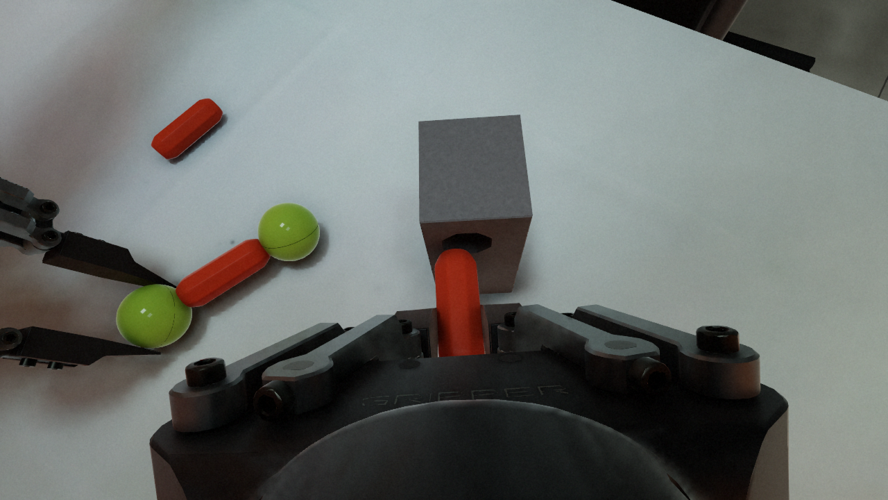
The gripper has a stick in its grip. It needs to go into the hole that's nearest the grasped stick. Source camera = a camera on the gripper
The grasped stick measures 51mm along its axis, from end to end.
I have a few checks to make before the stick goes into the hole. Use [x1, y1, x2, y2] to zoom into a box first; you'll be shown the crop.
[320, 220, 540, 440]
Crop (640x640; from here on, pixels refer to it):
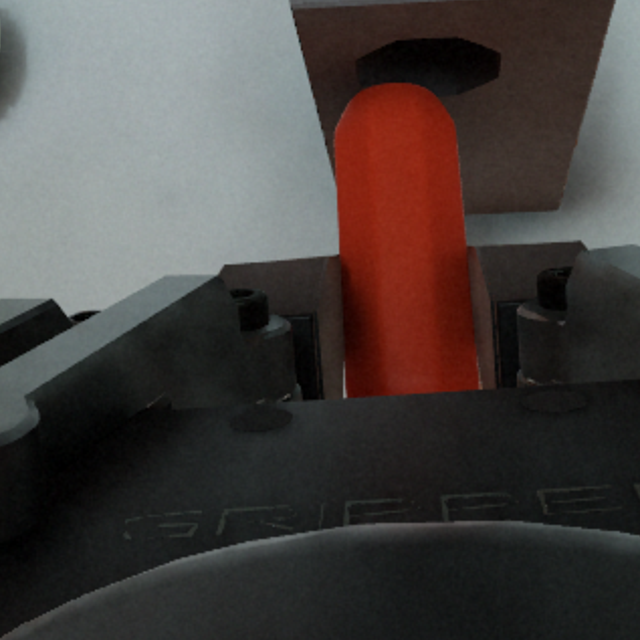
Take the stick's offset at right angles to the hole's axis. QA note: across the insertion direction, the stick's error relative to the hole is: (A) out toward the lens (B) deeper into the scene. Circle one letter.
B
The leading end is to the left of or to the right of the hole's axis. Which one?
Left
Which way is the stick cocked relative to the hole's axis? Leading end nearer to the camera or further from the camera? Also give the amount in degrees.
4° further
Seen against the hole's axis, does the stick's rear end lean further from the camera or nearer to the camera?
Nearer
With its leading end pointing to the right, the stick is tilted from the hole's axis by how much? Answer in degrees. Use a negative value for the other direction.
-1
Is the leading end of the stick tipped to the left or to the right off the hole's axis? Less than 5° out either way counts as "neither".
neither
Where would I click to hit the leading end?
[392, 100]
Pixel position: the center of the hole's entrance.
[428, 69]
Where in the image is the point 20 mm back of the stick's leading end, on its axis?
[401, 226]
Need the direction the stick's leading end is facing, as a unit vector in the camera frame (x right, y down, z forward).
[-0.05, -0.89, 0.45]
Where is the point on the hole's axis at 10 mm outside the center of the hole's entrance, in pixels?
[431, 132]
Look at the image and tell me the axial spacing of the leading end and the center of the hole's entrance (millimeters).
3
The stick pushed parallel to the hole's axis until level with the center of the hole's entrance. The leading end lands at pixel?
[391, 80]
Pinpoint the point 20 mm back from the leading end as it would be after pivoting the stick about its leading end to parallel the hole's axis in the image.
[398, 229]
